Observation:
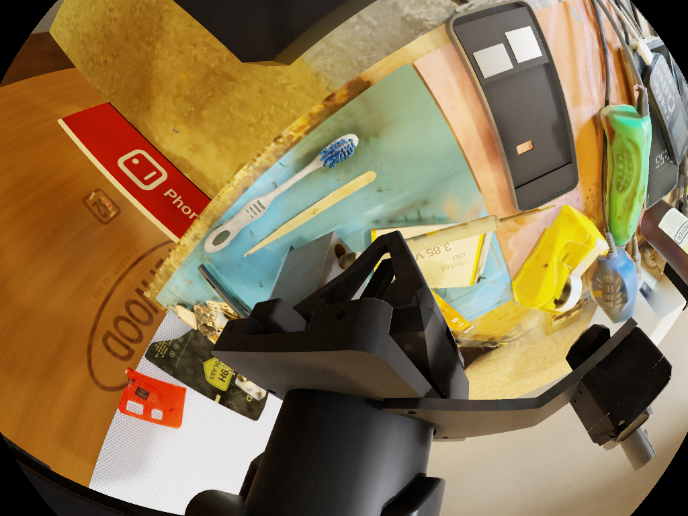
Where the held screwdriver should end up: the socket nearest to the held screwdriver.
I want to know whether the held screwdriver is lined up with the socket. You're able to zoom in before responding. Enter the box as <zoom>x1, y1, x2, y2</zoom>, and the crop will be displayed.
<zoom>280, 220, 380, 320</zoom>
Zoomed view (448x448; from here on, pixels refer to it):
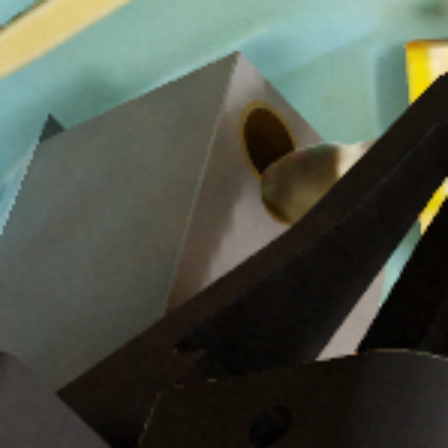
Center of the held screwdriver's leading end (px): (279, 195)
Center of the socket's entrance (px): (270, 147)
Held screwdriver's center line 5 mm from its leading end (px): (306, 188)
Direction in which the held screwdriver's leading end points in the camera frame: [-0.80, 0.22, 0.56]
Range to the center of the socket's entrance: 17.7 cm
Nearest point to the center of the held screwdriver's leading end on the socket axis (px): (274, 145)

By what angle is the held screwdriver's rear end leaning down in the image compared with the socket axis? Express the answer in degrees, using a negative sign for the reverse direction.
+3.9

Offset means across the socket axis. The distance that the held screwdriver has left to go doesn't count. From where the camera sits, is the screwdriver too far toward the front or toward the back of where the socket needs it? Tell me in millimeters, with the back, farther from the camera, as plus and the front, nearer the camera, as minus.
-3.5 mm

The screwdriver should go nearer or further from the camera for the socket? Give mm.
Further, 3.5 mm.
